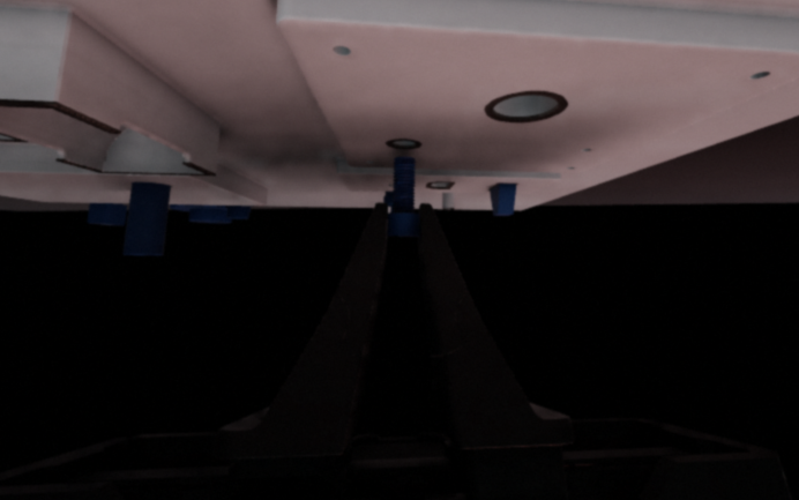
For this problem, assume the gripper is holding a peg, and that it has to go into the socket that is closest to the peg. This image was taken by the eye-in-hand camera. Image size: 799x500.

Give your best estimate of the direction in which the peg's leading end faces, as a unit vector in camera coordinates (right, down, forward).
[0.01, -0.99, 0.12]
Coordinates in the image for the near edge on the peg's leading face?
(404, 156)
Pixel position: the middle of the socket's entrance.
(403, 144)
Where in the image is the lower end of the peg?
(404, 159)
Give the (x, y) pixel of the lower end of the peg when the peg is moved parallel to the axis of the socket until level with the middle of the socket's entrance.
(405, 146)
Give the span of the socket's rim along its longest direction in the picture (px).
24 px
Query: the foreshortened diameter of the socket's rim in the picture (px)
7 px
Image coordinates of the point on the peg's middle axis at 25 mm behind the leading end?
(403, 227)
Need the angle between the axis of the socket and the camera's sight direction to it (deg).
73°
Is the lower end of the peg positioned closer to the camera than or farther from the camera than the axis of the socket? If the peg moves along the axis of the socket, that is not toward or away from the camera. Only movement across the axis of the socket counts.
Farther
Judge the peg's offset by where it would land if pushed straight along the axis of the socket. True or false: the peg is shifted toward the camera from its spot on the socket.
False
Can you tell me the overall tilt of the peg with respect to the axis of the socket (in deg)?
2°
